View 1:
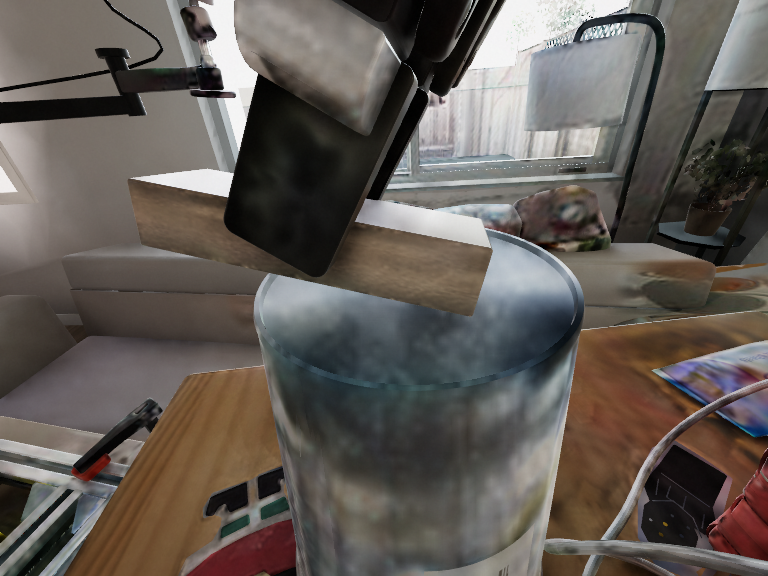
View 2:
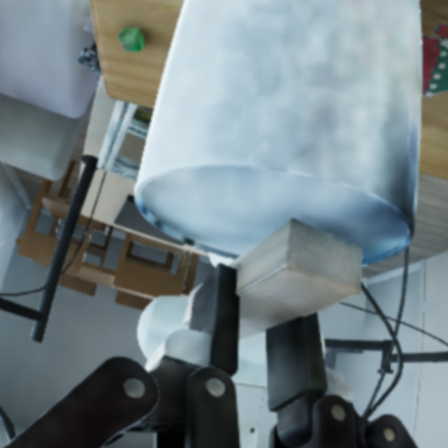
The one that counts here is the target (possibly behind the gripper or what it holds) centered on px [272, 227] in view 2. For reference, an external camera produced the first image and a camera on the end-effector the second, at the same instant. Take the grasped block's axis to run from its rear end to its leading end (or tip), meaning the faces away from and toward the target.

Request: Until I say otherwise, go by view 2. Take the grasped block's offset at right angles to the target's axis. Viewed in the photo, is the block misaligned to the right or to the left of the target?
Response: Left
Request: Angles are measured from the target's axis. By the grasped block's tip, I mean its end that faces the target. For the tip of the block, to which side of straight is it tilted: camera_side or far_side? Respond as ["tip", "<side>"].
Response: ["tip", "far_side"]
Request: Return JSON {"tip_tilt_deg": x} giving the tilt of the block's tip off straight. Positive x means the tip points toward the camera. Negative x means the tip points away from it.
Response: {"tip_tilt_deg": -12}
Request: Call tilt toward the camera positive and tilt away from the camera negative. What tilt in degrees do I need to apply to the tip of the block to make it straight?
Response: +12°
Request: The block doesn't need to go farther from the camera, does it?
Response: No, it doesn't.
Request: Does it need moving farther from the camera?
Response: No.
